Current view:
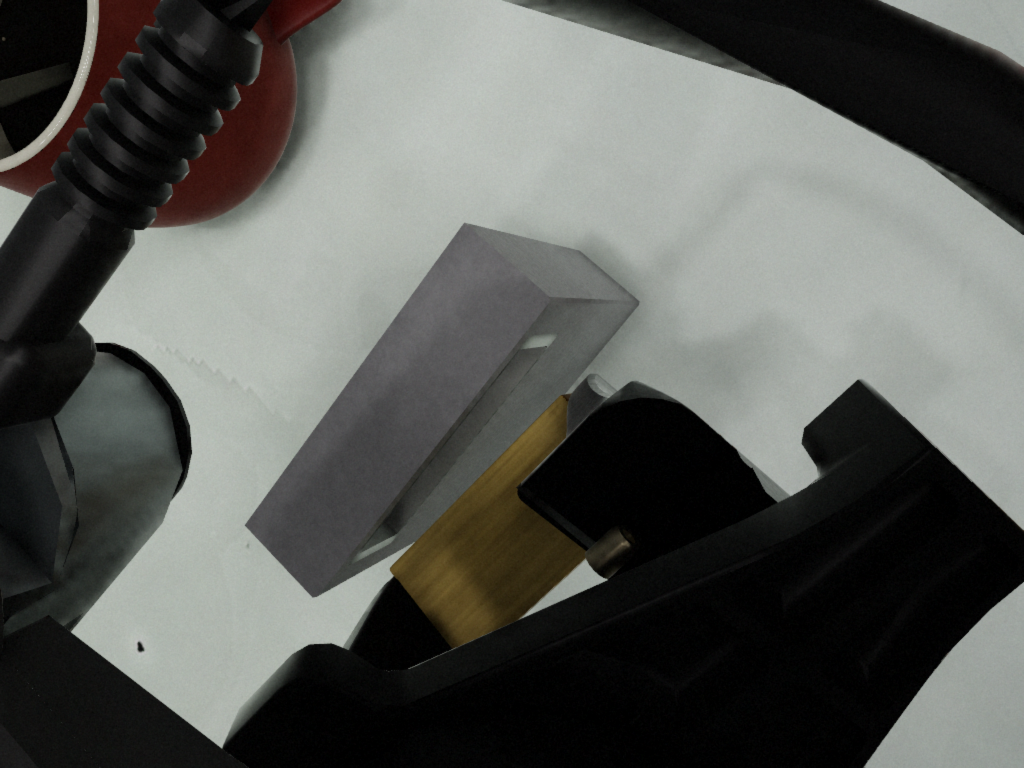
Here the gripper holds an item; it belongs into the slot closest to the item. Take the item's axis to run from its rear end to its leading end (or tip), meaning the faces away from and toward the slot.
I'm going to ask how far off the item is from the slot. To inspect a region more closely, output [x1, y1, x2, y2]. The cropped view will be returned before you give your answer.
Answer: [180, 290, 620, 730]
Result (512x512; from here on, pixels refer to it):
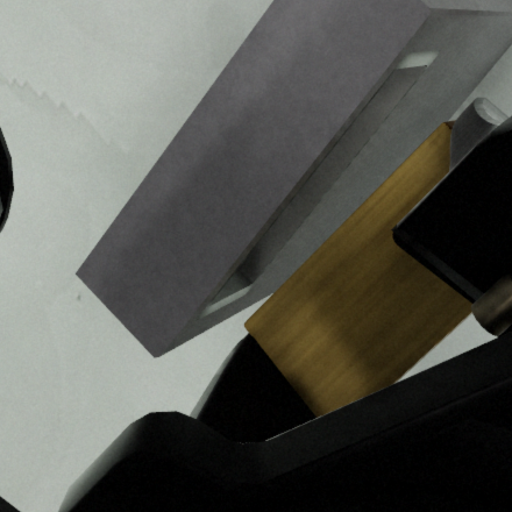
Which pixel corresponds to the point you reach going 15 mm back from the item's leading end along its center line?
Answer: [404, 281]
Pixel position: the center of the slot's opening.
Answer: [317, 186]
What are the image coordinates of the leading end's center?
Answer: [353, 221]
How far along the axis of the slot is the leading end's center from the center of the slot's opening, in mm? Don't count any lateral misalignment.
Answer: 10.3 mm
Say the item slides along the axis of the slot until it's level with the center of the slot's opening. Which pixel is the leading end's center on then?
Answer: [315, 185]
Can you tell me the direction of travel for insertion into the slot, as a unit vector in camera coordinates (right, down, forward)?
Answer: [-0.72, -0.66, 0.21]
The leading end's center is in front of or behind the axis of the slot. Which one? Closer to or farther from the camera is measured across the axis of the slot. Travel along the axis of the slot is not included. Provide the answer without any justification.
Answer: in front
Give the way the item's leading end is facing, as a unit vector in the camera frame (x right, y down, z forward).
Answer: [-0.65, -0.72, 0.22]
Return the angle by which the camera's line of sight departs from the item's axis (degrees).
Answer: 81
